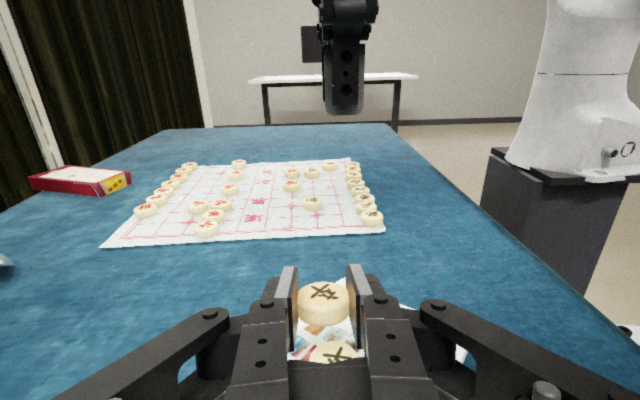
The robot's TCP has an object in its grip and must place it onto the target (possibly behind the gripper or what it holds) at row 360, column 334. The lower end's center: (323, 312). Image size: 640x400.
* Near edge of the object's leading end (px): (323, 328)
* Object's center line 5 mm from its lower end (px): (323, 302)
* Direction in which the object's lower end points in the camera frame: [0.03, 0.97, 0.22]
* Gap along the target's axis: 26 mm
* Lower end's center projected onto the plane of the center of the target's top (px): (324, 351)
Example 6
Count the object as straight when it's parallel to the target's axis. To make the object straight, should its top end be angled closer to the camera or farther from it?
It should be angled closer to the camera.
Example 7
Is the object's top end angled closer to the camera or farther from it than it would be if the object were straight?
It's angled farther from the camera.
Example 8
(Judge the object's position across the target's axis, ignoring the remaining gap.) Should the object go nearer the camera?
Yes
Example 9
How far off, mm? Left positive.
5 mm
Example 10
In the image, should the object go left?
No
